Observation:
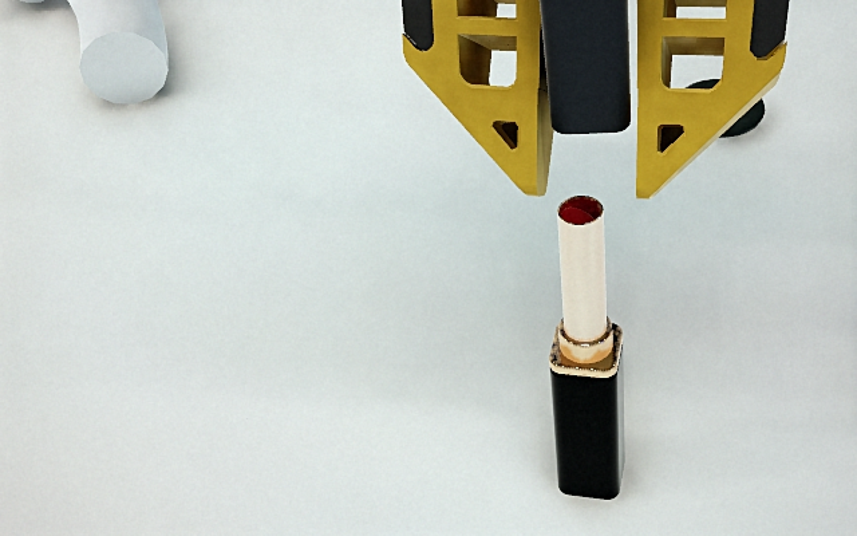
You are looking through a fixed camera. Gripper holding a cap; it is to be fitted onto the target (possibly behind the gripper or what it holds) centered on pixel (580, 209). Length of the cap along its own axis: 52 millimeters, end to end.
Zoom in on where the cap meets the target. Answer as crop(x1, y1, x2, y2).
crop(440, 0, 760, 320)
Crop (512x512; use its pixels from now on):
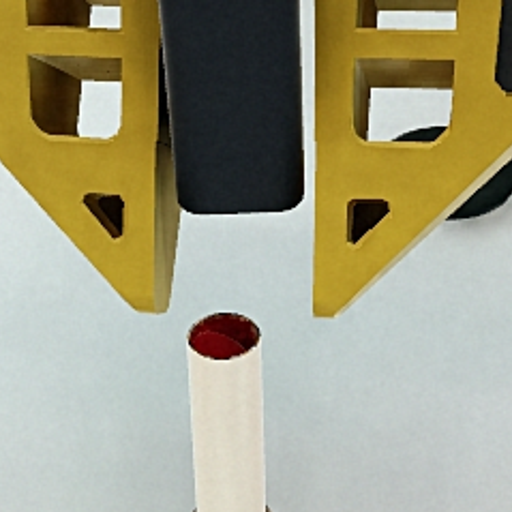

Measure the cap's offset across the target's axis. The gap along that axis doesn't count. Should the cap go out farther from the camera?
No

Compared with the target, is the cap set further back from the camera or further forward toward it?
Further back

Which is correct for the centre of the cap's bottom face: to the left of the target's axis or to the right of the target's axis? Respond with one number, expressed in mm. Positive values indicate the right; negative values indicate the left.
+2.8

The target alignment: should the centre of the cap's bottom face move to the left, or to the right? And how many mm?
2.8 mm left

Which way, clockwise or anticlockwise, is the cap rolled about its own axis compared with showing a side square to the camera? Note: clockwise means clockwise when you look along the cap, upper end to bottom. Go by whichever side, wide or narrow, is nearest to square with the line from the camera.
Clockwise

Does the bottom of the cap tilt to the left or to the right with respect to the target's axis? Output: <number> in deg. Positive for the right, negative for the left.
+1

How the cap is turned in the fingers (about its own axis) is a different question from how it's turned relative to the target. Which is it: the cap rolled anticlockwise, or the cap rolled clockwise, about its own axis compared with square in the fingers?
Anticlockwise

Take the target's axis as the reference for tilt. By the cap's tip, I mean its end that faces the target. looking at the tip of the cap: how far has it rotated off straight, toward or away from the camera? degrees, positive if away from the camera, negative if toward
+10°

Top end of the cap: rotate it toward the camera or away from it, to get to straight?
Away
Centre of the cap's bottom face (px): (240, 167)
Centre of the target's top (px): (223, 335)
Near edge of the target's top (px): (224, 360)
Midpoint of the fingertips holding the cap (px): (237, 316)
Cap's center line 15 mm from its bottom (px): (235, 74)
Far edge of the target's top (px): (222, 311)
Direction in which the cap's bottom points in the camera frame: [0.14, 0.60, 0.79]
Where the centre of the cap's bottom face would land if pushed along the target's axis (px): (245, 319)
